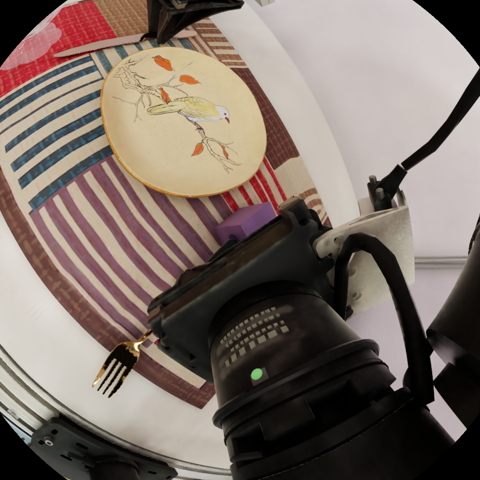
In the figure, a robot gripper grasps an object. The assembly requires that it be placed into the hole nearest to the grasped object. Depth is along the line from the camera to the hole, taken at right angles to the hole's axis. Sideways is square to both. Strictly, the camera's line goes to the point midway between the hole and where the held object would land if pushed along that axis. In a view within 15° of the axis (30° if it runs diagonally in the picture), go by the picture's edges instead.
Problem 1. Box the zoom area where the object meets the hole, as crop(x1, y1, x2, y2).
crop(180, 190, 280, 290)
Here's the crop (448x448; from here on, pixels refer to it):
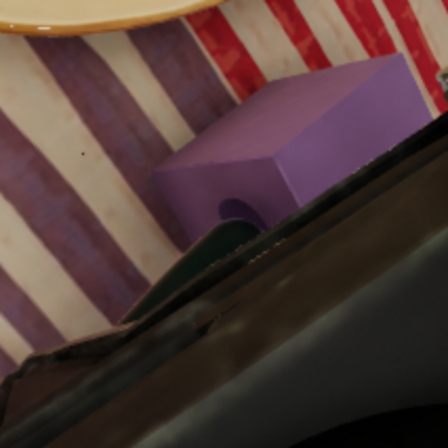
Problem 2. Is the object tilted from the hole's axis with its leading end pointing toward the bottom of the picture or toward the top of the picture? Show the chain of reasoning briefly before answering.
Leading end at [257, 230]
10 mm back along its center line: [228, 259]
If it were straight, that would be at [226, 256]
The difference has a component of 3.6 px toward the bottom of the picture
At about 4.62 px/mm, that's 3.6 / 4.62 = 0.8 mm
Its rear end leans asin(0.8 / 10) = 5° that way, so its leading end points toward the top of the picture
Final answer: up
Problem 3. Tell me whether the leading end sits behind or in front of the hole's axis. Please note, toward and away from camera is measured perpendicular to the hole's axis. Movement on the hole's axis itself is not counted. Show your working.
Leading end at [257, 230], hole at [251, 236]
Gap along the axis ≈ 1.6 mm
Pushed straight in, it lands at [261, 226]
Its miss has a component of 14.9 px toward the viewer
Scale that way ≈ 2.22 px/mm
Offset = 14.9 / 2.22 = 6.7 mm
Final answer: in front
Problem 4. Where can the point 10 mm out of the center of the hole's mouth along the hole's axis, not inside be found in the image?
[221, 261]
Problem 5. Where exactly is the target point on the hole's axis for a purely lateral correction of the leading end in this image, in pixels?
[246, 240]
